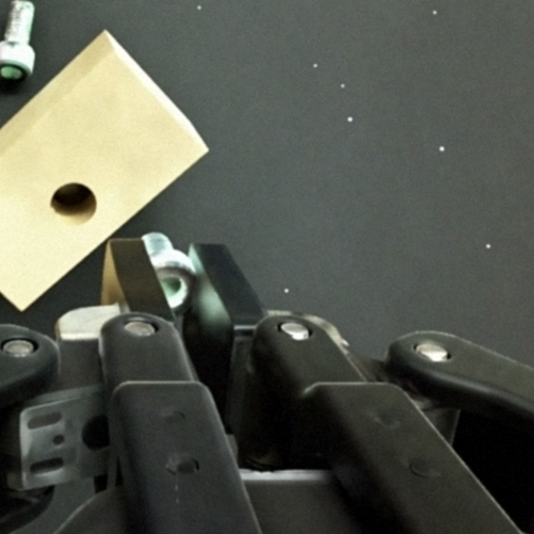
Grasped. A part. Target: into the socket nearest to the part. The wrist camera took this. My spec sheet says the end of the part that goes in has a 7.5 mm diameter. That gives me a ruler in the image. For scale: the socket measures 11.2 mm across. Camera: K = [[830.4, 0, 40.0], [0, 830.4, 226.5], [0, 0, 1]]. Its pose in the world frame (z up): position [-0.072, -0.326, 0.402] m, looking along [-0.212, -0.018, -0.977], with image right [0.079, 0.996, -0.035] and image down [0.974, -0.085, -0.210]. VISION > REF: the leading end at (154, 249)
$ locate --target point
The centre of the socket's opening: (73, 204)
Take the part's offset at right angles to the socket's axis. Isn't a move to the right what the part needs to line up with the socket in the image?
No
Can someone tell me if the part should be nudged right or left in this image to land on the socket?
It should be nudged left.
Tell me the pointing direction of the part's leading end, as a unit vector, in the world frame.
[-0.51, 0.01, -0.86]
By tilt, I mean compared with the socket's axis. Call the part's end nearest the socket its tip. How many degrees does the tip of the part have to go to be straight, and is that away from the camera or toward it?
4°, toward the camera
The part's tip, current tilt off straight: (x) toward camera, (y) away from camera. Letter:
y
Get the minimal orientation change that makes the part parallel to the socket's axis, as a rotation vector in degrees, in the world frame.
[-1, 4, 0]
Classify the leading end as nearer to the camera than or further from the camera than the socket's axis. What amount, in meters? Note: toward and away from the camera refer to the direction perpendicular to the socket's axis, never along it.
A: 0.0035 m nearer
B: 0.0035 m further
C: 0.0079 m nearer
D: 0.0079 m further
D
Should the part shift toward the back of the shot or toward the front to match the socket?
Toward the front
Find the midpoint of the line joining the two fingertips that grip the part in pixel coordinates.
(160, 285)
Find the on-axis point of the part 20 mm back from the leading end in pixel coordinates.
(167, 283)
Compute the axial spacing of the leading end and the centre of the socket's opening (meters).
0.0180 m
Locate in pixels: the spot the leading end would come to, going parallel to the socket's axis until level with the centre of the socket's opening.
(143, 218)
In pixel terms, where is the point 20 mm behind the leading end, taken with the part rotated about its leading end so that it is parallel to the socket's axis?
(168, 290)
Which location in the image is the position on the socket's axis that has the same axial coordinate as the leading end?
(77, 234)
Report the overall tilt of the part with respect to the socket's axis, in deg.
4°
